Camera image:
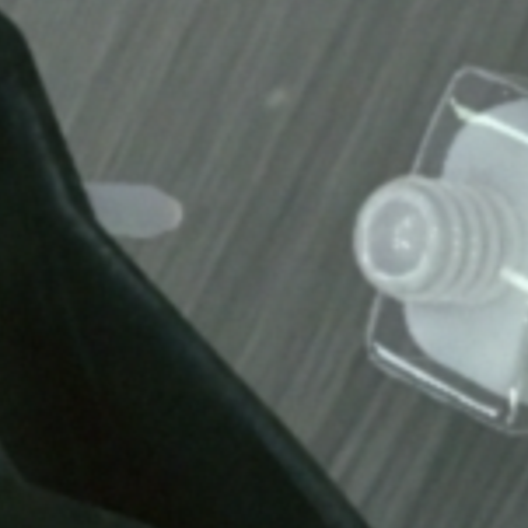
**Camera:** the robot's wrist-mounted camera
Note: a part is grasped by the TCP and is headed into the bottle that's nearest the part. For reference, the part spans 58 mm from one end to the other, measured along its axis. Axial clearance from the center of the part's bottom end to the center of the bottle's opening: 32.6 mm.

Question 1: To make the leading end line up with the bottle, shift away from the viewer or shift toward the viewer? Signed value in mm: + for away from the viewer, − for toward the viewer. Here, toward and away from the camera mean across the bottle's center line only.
+3.1

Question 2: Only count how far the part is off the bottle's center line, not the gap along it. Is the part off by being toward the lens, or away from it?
Toward the lens, 3.1 mm.
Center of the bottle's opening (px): (393, 237)
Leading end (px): (172, 214)
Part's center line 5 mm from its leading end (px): (132, 210)
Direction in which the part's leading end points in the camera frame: [0.64, 0.14, 0.76]
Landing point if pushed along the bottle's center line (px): (418, 237)
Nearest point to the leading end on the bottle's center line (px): (146, 213)
